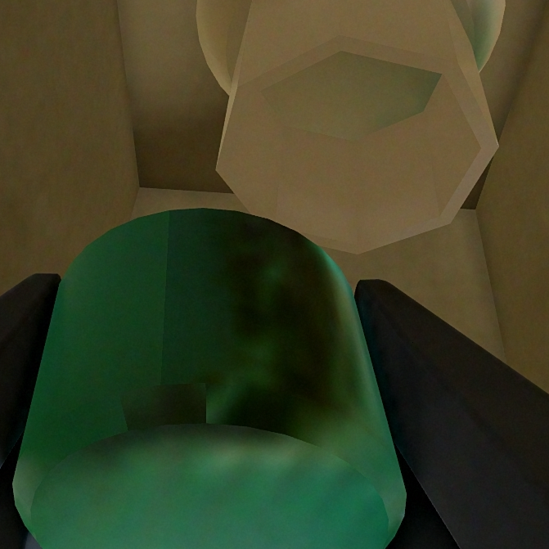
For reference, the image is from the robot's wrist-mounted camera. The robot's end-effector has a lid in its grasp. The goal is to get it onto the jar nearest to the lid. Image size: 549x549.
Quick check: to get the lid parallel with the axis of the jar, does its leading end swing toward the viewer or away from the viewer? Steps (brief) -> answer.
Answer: If it were straight, the lid would be seen about 54° from end-on
It's seen about 45° from end-on
Its tail end leans 54 - 45 = 9° toward the viewer, so its leading end points away from the viewer
Answer: toward
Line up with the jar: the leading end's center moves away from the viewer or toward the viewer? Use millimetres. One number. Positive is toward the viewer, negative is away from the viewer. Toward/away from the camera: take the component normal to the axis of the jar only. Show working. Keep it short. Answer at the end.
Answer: Leading end at [205, 328], jar at [350, 160]
Gap along the axis ≈ 10.6 mm
Pushed straight on, it lands at [216, 255]
Its miss has a component of 105.0 px away from the viewer
Scale that way ≈ 6.79 px/mm
Offset = 105.0 / 6.79 = 15.5 mm
Answer: 15.5
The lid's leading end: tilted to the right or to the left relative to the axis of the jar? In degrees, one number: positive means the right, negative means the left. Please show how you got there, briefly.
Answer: Leading end at [205, 328]
20 mm back along its center line: [203, 500]
If it were straight, that would be at [175, 515]
The difference has a component of 28.9 px to the right
At about 11.82 px/mm, that's 28.9 / 11.82 = 2.4 mm
Its tail end leans asin(2.4 / 20) = 7° that way, so its leading end points to the left
Answer: -7
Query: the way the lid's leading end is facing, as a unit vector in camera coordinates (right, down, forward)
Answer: [0.04, -0.60, 0.80]
